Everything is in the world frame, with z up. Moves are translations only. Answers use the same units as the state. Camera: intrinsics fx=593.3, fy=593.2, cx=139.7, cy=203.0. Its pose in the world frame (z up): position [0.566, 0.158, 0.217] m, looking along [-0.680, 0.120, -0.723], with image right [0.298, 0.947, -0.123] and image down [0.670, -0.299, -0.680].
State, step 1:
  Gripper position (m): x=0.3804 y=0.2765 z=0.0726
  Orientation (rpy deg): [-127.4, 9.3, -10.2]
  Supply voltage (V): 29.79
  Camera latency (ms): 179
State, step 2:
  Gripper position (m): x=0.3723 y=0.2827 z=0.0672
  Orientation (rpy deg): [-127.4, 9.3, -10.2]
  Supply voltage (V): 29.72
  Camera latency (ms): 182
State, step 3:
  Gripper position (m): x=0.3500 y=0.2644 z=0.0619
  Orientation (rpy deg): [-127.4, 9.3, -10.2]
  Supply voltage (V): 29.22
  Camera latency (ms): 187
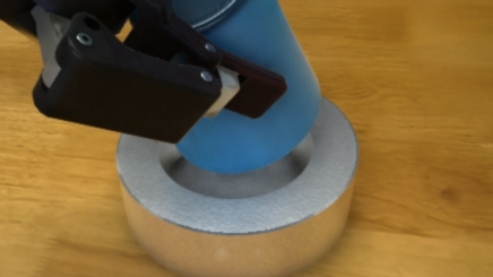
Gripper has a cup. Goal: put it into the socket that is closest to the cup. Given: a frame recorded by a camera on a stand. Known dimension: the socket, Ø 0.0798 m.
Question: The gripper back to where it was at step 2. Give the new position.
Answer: x=0.3723 y=0.2827 z=0.0672

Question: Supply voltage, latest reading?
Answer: 29.22 V

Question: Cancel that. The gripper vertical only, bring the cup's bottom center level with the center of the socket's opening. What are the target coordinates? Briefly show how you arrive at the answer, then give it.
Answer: Now at x=0.3500 y=0.2644 z=0.0619
Move by x=0.0000 y=0.0000 z=-0.0153
x: 0.3500 + 0.0000 = 0.3500
y: 0.2644 + 0.0000 = 0.2644
z: 0.0619 - 0.0153 = 0.0466
So: x=0.3500 y=0.2644 z=0.0466
